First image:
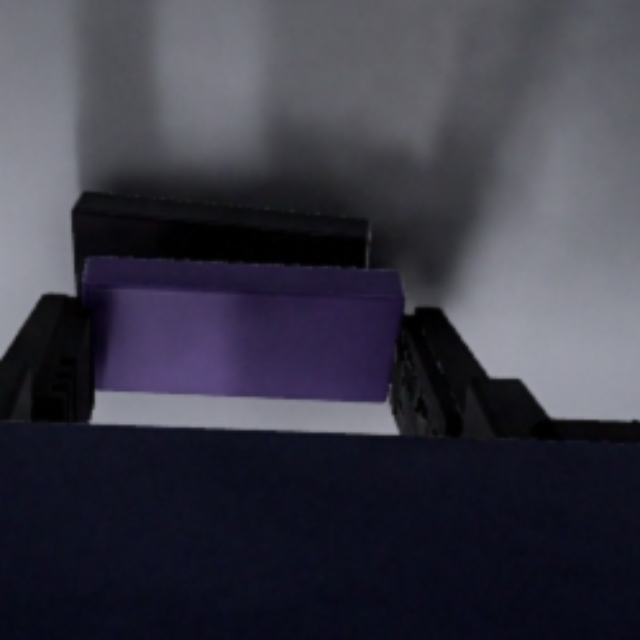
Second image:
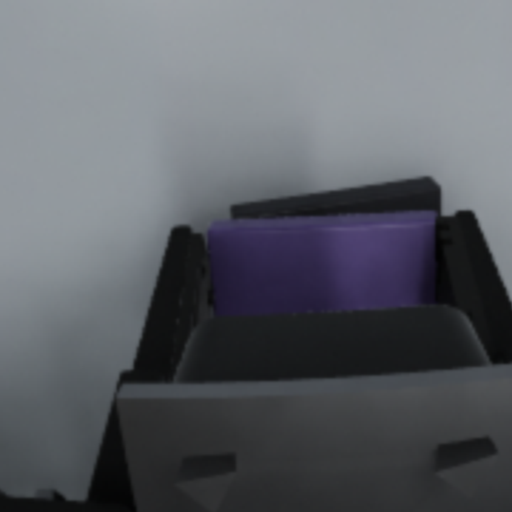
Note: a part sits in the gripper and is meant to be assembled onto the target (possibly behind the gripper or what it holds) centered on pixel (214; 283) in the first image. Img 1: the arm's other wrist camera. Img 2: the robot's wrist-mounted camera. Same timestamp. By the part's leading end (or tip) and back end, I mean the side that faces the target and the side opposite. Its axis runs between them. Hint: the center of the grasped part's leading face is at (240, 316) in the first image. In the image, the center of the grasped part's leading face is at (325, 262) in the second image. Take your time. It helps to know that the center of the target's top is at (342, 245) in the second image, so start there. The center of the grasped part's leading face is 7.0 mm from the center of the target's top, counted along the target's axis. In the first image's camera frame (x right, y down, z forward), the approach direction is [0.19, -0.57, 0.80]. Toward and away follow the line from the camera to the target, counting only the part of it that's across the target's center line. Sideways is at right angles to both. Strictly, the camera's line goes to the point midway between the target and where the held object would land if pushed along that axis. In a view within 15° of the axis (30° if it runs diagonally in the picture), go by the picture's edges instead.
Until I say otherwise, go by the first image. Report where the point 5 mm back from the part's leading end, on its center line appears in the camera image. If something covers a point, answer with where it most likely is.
(240, 339)

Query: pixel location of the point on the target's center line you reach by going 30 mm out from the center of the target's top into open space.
(170, 405)

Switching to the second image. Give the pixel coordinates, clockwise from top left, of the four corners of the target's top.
(230, 216), (443, 184), (444, 270), (242, 304)

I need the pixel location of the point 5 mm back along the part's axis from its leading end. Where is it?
(325, 272)

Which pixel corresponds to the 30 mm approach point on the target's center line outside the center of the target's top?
(382, 321)

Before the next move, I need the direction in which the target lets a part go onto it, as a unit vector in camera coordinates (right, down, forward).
[-0.21, -0.27, 0.94]

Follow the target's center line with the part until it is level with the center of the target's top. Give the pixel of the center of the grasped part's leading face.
(318, 247)

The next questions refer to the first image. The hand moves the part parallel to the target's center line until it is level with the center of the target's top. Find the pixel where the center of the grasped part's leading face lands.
(248, 290)

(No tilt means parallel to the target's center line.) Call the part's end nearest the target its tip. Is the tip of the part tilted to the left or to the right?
The tip is tilted to the left.

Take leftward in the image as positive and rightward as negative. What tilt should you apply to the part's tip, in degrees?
-11°

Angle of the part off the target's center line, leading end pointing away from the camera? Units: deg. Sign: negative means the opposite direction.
-4

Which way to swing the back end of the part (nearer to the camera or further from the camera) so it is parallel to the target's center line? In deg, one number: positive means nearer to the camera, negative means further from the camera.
4

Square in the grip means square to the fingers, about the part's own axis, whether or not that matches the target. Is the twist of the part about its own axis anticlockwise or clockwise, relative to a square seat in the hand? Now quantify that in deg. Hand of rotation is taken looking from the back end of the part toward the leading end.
1 degree clockwise

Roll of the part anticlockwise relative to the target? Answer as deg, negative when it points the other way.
-3

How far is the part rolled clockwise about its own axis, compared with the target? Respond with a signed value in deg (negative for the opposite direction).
3

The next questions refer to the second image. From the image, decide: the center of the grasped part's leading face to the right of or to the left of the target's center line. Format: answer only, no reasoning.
Left

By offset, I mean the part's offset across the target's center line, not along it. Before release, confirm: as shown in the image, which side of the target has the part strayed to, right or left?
Left
